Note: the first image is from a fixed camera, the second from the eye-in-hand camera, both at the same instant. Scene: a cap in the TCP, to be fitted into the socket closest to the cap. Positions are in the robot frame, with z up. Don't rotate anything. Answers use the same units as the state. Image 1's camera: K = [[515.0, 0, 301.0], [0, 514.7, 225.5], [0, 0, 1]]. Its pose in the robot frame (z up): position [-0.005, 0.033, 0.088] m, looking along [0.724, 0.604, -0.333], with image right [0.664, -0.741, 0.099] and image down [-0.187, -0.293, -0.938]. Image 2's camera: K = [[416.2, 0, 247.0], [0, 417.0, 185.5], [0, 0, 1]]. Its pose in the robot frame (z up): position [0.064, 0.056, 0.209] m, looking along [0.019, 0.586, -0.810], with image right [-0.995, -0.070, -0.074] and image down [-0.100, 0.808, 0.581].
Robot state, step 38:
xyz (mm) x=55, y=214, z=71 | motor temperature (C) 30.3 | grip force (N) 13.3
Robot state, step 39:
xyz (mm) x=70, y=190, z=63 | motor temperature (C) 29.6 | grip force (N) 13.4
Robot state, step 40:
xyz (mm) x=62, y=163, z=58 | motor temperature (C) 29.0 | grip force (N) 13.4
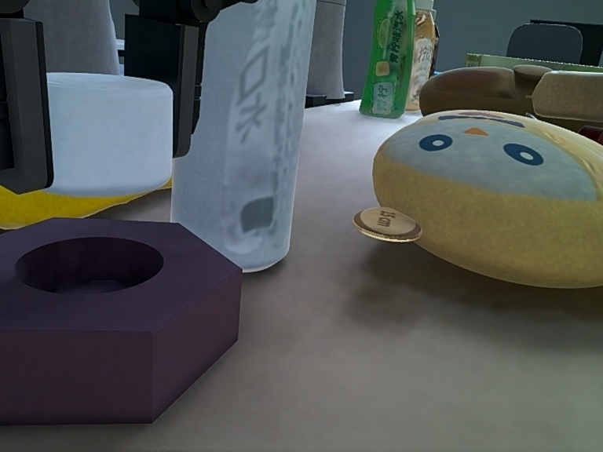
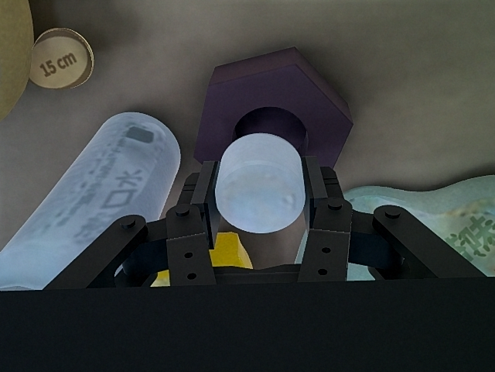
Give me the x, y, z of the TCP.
x=62, y=163, z=58

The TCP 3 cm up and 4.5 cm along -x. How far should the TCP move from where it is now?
x=-45, y=0, z=30

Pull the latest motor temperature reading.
29.0 C
